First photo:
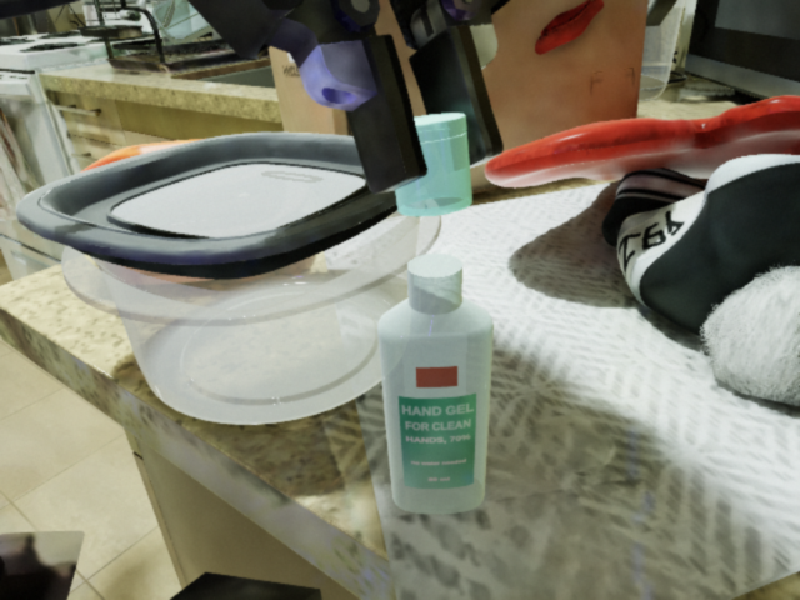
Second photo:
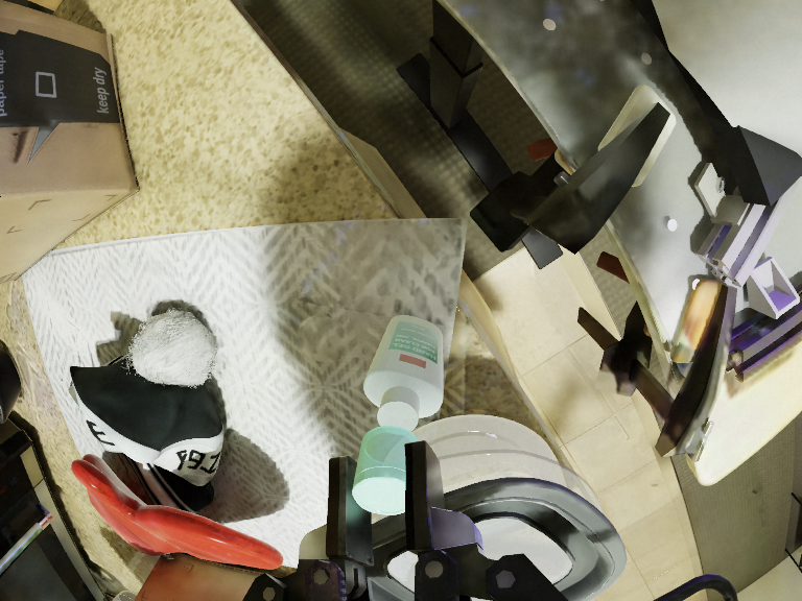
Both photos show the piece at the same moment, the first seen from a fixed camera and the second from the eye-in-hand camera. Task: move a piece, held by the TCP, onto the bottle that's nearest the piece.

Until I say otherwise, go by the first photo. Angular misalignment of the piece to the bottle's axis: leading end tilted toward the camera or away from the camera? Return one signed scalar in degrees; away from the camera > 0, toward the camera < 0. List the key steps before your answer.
Leading end at (435, 206)
20 mm back along its center line: (427, 138)
If it were straight, that would be at (433, 139)
The difference has a component of 1.8 px away from the camera
At about 0.88 px/mm, that's 1.8 / 0.88 = 2.0 mm
Its back end leans asin(2.0 / 20) = 6° that way, so its leading end points toward the camera
Answer: -6
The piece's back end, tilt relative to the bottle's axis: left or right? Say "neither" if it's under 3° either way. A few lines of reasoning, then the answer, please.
Leading end at (435, 206)
20 mm back along its center line: (427, 138)
If it were straight, that would be at (433, 139)
The difference has a component of 6.0 px left
At about 3.52 px/mm, that's 6.0 / 3.52 = 1.7 mm
Its back end leans asin(1.7 / 20) = 5° that way, so its leading end points right
Answer: Left
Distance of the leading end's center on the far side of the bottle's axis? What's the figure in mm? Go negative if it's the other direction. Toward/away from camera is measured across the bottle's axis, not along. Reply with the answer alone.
0.1
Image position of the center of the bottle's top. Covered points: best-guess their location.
(434, 265)
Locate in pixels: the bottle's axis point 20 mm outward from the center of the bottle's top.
(433, 205)
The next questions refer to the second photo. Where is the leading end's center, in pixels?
(390, 445)
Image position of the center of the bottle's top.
(397, 418)
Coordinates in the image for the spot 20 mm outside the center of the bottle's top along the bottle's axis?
(391, 447)
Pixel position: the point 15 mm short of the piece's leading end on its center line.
(387, 475)
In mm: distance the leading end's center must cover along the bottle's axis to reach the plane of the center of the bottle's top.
19.4 mm
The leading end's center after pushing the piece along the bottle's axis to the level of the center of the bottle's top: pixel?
(396, 418)
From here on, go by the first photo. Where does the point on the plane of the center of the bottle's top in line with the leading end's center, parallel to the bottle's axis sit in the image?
(436, 265)
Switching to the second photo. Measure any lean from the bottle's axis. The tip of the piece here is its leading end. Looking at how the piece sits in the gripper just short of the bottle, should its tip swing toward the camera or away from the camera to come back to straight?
Its tip should swing 7° away from the camera.
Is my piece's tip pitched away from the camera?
No.
